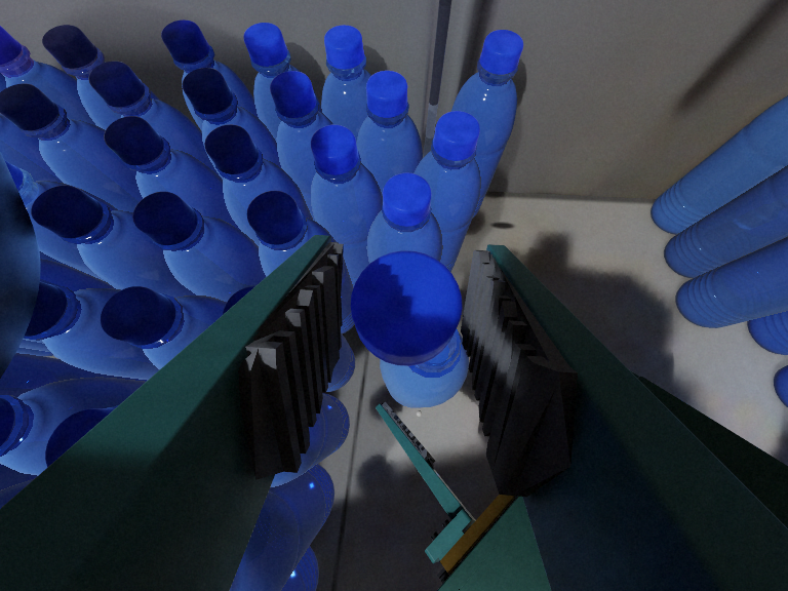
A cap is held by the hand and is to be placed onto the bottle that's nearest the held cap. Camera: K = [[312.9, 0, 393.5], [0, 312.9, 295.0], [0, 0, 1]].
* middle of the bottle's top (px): (434, 340)
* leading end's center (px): (405, 314)
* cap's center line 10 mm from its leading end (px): (406, 303)
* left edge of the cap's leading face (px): (354, 314)
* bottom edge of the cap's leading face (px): (406, 366)
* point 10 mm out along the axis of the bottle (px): (437, 335)
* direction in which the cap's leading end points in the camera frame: [0.01, 0.35, 0.94]
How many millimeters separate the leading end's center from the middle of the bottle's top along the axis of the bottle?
Unclear from nearly end-on: probably 53 to 69 mm. A look from the side would help.
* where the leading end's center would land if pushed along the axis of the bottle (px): (402, 350)
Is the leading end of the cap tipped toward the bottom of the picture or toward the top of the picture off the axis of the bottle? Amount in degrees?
down, 1 degree
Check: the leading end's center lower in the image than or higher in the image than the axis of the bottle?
lower
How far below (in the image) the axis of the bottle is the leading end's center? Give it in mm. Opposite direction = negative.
5
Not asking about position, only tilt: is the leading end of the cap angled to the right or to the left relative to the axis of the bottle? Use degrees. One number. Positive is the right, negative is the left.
0
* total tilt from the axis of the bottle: 1 degree
